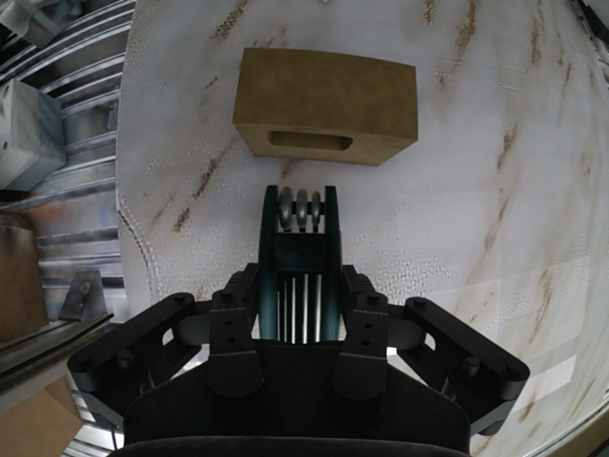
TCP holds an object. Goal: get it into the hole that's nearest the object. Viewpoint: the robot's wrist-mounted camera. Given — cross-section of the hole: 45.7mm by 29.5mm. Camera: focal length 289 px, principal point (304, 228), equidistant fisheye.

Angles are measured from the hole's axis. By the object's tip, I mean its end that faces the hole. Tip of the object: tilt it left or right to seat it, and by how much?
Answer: Right by 3°

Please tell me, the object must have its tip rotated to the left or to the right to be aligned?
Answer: To the right.

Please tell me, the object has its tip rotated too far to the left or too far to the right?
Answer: Too far to the left.

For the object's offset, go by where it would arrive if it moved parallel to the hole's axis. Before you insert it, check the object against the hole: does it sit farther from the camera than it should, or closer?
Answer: Closer

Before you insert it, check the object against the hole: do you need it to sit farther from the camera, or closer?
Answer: Farther

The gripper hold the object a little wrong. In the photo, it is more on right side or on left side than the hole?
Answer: Left side
